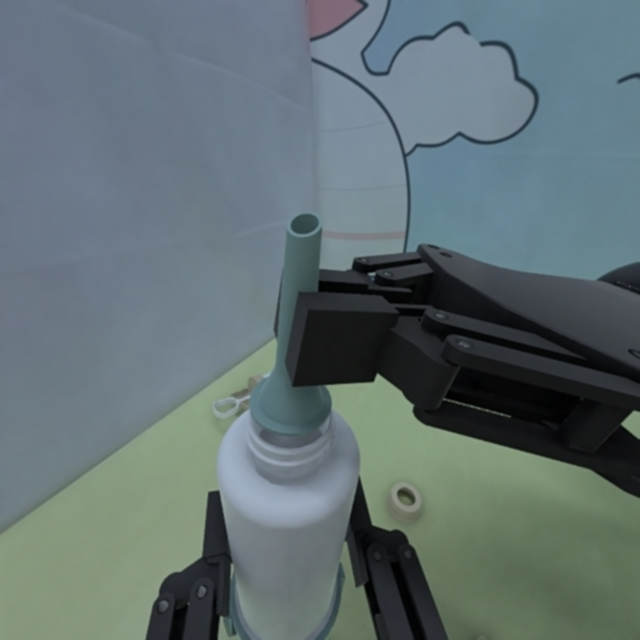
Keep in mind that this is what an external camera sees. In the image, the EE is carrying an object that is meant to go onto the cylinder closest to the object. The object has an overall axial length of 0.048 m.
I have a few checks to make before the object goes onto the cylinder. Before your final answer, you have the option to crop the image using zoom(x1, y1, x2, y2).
zoom(60, 200, 430, 570)
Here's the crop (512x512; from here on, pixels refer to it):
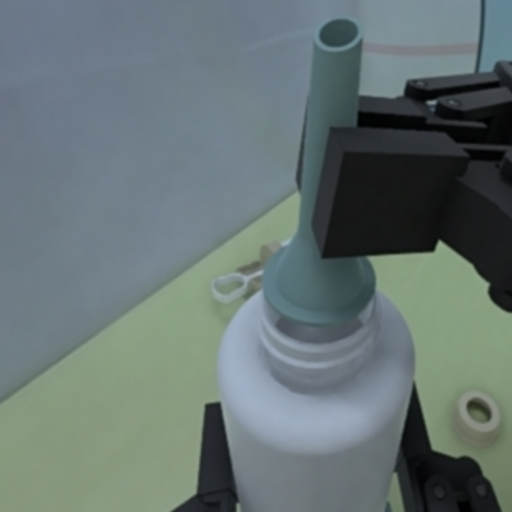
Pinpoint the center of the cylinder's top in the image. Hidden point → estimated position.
[320, 296]
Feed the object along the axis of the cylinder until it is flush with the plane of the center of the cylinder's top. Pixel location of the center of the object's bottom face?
[319, 296]
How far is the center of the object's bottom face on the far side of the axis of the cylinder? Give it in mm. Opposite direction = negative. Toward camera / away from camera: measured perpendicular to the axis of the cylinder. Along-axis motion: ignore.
-0.1
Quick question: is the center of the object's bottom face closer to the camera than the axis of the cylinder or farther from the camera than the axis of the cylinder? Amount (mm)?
closer, 0.1 mm
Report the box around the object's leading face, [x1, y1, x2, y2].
[262, 241, 375, 327]
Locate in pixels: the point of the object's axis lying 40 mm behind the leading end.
[335, 78]
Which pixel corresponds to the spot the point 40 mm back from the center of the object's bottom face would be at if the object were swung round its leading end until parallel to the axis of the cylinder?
[321, 77]
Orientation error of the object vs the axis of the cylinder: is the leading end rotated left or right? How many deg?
left, 3°
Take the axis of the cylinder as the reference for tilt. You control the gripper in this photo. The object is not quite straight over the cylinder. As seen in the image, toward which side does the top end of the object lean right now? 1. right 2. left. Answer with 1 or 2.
1
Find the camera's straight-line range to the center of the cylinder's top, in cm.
8.5 cm
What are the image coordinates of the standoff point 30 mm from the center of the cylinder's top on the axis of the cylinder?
[321, 165]
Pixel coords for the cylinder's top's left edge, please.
[259, 297]
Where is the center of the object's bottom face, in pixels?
[319, 279]
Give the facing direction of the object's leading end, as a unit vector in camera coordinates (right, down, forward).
[-0.10, 0.86, 0.50]
